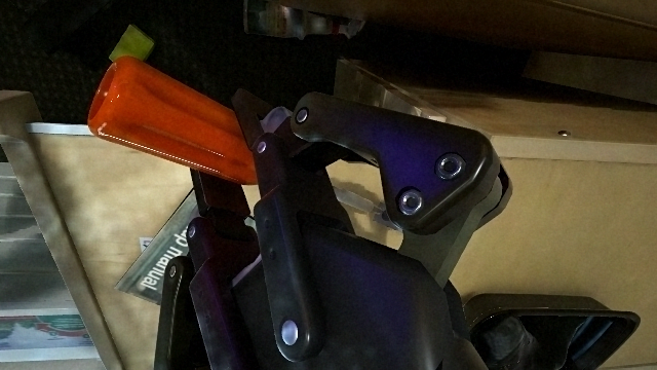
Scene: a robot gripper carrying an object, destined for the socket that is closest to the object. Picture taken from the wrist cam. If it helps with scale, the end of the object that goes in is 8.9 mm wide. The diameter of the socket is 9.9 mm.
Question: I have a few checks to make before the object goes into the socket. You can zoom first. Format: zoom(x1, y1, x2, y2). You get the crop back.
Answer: zoom(330, 160, 440, 270)
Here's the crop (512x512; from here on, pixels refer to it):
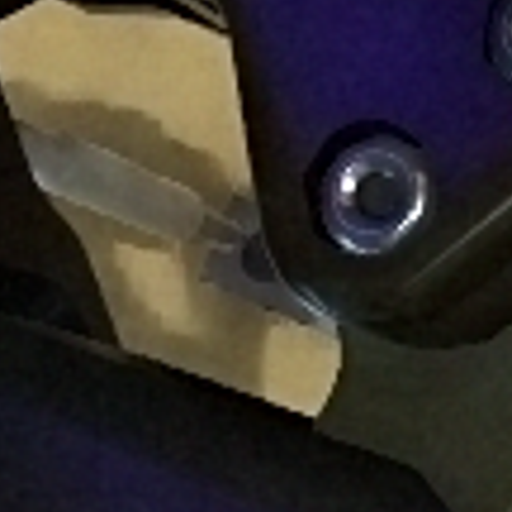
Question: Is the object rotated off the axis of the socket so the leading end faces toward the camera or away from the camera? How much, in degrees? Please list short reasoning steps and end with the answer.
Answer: If it were straight, the object would be seen about 23° from end-on
It's seen about 30° from end-on
Its rear end leans 30 - 23 = 7° away from the camera, so its leading end points toward the camera
Answer: toward, 7 deg
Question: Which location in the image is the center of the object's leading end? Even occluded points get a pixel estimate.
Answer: (243, 242)
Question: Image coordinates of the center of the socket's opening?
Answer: (265, 256)
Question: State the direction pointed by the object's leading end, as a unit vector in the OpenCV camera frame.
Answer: [0.61, 0.28, 0.74]
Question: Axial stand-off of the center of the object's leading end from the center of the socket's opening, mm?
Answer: 17.6 mm
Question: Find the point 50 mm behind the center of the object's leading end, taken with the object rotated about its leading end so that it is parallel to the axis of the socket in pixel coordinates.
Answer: (120, 187)
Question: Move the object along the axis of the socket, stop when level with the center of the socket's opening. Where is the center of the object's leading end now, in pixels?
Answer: (277, 257)
